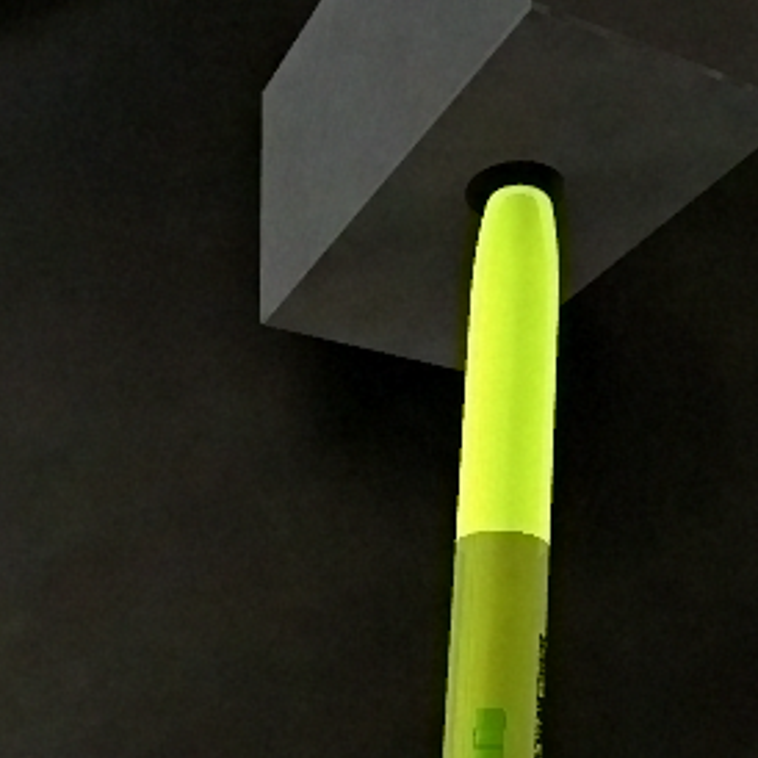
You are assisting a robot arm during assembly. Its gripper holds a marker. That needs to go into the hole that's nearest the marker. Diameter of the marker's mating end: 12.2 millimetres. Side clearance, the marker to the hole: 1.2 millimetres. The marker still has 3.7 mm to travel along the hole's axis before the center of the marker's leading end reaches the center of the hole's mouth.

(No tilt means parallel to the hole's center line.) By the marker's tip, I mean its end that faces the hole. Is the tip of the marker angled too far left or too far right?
Too far right
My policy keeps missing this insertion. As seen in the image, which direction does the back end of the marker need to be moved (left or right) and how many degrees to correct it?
Right, 5 degrees
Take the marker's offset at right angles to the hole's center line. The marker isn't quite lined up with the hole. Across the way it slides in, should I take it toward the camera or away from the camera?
away
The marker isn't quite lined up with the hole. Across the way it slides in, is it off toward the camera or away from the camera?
toward
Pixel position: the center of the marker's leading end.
x=519, y=199
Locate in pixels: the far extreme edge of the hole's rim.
x=516, y=220
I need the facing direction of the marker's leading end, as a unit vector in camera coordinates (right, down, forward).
[0.07, -0.98, 0.20]
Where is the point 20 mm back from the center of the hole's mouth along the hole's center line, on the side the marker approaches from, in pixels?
x=520, y=318
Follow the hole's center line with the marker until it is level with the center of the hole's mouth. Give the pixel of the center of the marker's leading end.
x=518, y=176
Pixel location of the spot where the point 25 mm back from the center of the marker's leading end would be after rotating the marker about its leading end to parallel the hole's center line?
x=525, y=362
